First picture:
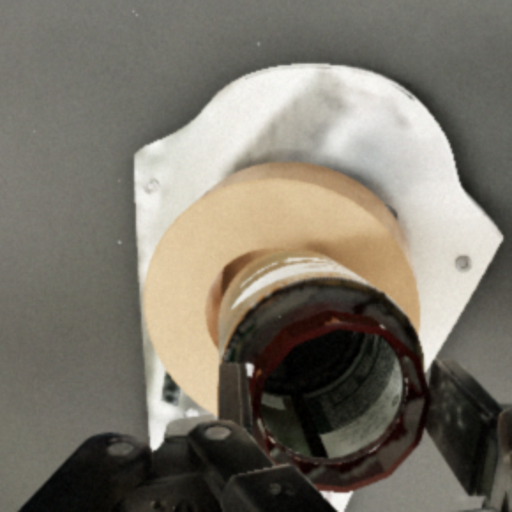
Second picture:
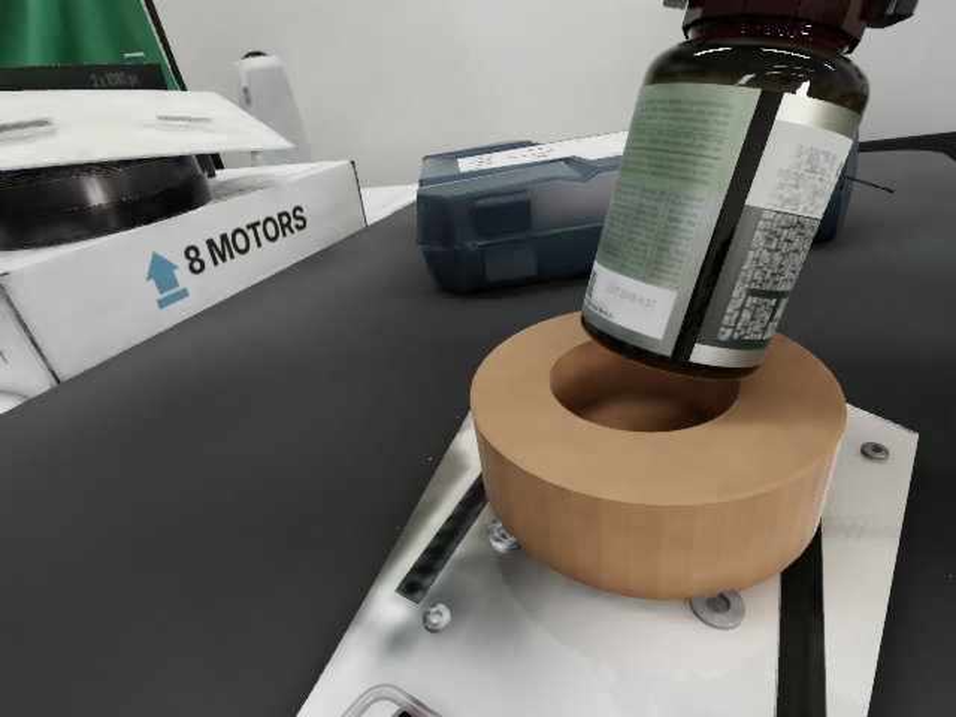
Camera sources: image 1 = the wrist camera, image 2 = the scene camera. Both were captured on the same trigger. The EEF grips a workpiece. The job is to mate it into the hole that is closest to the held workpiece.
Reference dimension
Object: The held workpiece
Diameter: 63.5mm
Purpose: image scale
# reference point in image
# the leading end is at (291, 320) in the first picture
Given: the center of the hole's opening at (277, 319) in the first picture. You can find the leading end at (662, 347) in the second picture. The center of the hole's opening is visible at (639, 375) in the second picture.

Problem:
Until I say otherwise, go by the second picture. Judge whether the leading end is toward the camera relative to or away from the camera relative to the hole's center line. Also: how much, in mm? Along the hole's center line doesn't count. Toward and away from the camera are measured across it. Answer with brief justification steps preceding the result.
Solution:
The second picture: leading end at (662, 347), hole at (639, 375)
The first picture: leading end at (291, 320), hole at (277, 319)
Let g be the gap along the axis, d the offset away from the second picture's camera, and s the offset to the right in the second picture
s ≈ 7.7 mm
In the second picture it looks 10.6 mm out along the axis: 0.85 g + 0.53 d - 0.01 s = 10.6
In the first picture it looks -1.5 mm out along the axis: 0.44 g - 0.85 d - 0.29 s = -1.5
Solving: g = 9.9 mm, d = 4.3 mm
Answer: 4.3 mm away

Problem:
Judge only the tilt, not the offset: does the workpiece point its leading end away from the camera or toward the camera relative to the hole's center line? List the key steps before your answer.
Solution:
If it were straight, the workpiece would be seen about 61° from end-on
It's seen about 75° from end-on
Its back end leans 75 - 61 = 14° away from the camera, so its leading end points toward the camera
Answer: toward

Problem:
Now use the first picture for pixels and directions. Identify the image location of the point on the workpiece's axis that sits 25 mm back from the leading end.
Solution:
(299, 334)

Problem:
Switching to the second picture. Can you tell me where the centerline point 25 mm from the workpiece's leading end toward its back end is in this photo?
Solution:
(684, 281)

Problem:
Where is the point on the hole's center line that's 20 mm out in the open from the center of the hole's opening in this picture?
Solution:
(640, 328)

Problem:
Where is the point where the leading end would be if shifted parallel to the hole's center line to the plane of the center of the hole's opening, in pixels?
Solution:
(661, 370)

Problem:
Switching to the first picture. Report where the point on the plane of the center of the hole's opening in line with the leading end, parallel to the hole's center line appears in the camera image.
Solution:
(294, 311)

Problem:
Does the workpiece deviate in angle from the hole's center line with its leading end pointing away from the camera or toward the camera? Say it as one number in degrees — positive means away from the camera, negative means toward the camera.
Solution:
17

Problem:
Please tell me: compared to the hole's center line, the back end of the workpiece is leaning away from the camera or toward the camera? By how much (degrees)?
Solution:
17 degrees toward
